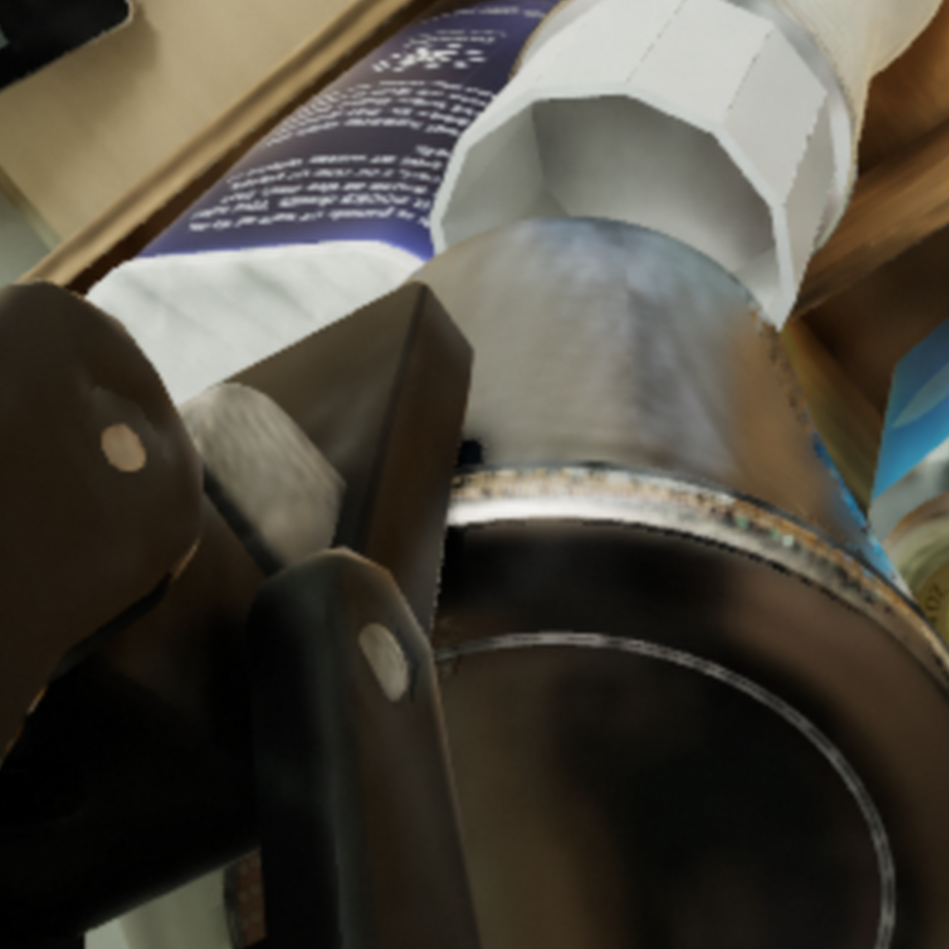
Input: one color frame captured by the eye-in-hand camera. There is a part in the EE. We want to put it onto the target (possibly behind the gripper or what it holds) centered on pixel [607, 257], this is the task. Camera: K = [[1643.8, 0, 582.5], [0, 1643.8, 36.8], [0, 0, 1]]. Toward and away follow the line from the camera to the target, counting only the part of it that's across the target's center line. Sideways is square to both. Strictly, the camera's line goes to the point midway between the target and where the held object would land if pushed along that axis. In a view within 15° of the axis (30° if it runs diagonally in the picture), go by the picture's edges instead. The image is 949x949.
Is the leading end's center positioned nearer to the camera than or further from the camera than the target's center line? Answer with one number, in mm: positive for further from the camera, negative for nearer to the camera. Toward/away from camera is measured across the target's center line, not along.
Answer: 11.2
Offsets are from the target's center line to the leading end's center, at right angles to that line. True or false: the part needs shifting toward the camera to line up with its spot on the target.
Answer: True
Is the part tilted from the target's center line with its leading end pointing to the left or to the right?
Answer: left
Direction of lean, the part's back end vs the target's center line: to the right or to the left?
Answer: right
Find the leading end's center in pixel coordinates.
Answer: (573, 419)
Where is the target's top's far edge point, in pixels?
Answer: (533, 396)
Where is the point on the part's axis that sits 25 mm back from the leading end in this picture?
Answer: (568, 571)
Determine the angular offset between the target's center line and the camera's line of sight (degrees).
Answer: 30
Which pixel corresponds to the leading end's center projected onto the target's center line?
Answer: (574, 315)
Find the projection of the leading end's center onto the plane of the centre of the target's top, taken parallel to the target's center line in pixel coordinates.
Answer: (606, 355)
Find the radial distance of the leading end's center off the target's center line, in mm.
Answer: 12.3
